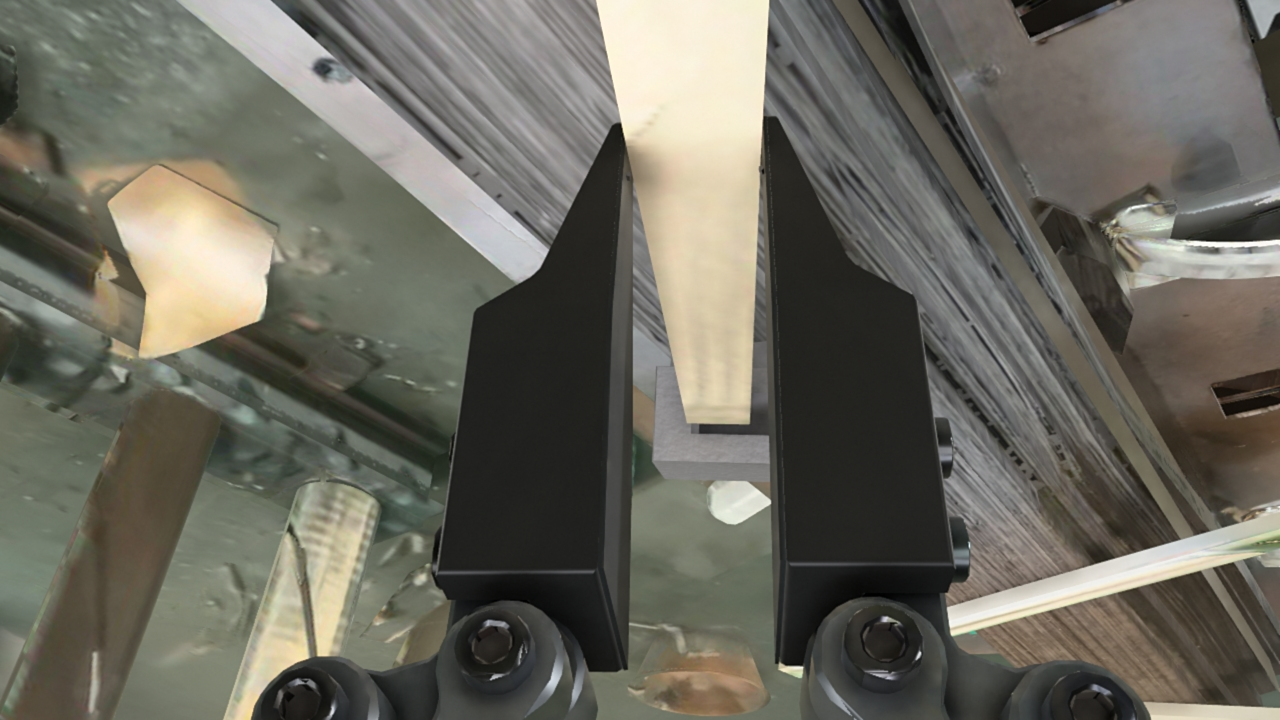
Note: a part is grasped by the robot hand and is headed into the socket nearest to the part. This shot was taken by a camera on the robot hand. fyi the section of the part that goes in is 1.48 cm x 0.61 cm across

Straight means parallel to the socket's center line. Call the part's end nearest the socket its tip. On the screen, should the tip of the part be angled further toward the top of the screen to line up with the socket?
Yes
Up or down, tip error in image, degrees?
Down 3°
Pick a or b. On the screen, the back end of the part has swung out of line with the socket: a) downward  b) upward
b
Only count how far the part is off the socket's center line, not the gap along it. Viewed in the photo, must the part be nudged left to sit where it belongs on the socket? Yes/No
No
